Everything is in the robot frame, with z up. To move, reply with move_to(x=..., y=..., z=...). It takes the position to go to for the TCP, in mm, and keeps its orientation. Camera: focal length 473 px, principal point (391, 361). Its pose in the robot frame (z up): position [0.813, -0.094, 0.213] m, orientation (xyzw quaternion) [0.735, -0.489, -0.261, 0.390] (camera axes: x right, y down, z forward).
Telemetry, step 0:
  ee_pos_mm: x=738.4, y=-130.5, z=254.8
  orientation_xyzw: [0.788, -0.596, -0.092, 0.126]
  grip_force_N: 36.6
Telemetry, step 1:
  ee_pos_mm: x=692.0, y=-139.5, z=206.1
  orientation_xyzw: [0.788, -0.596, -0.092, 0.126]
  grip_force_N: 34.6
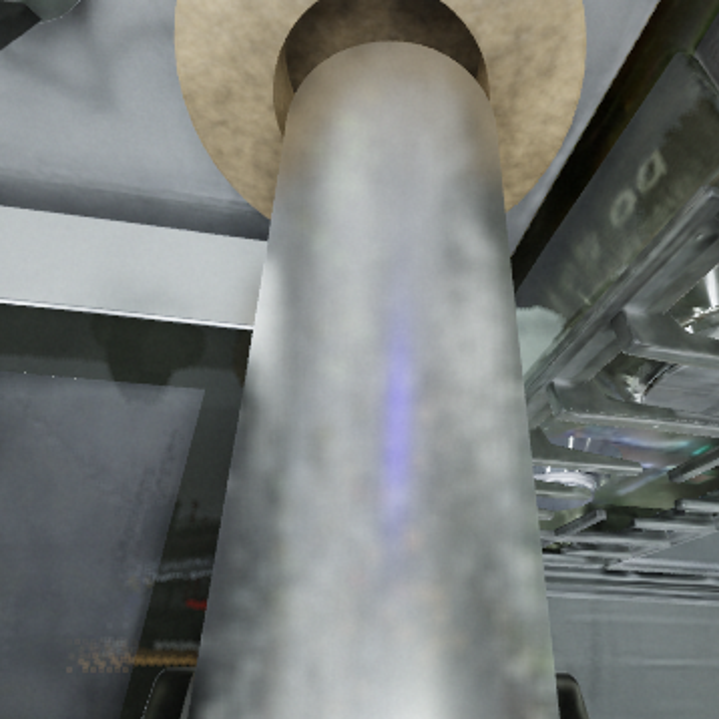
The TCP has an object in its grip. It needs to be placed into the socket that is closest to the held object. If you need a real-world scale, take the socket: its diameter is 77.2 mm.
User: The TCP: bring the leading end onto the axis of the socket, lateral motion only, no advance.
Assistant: move_to(x=698.1, y=-133.2, z=206.1)

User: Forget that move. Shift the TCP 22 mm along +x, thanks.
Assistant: move_to(x=714.0, y=-139.5, z=206.1)

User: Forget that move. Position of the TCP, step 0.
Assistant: x=738.4, y=-130.5, z=254.8
